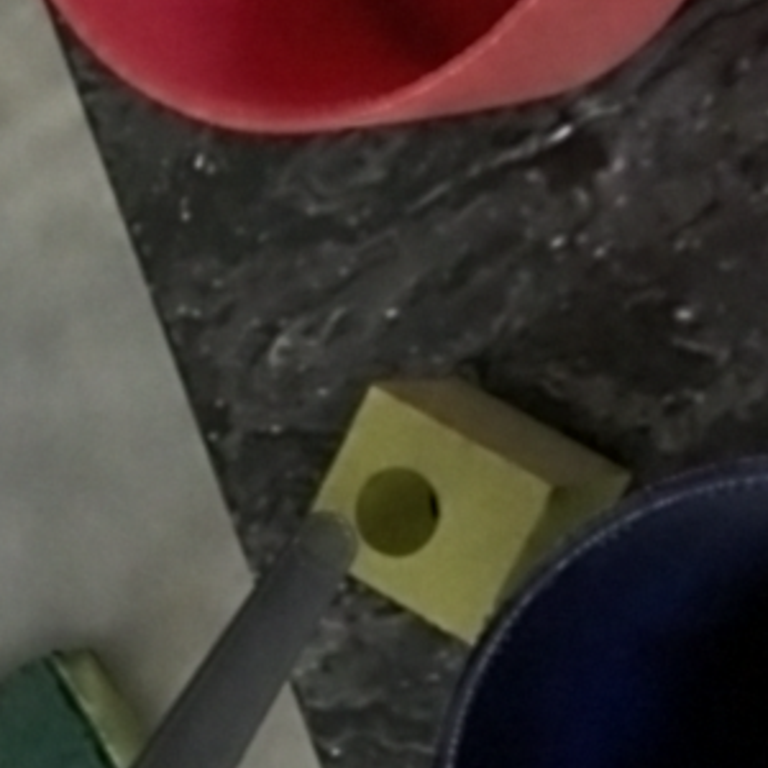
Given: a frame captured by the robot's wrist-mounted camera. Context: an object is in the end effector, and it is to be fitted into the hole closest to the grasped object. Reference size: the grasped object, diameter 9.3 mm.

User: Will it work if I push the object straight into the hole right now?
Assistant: Not yet. Tilt the object's rear end 11 degrees up in the image and 12 degrees away from the camera, pivoting on its leading end. Shift the object 2.6 mm up in the image and 10.3 mm toward the camera. Then guide it straight in.
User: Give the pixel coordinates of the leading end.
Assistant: (324, 544)
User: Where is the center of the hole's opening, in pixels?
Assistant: (396, 512)
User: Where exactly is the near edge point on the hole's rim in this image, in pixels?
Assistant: (439, 505)
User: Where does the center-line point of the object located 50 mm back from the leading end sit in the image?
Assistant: (265, 638)
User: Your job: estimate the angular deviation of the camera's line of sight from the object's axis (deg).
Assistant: 15 degrees
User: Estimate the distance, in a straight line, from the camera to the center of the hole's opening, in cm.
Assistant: 34.0 cm
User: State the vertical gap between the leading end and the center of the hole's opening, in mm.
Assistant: 2.3 mm
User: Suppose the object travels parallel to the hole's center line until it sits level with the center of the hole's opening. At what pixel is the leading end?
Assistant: (330, 543)
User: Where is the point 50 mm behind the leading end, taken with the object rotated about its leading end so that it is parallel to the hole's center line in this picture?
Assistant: (167, 572)
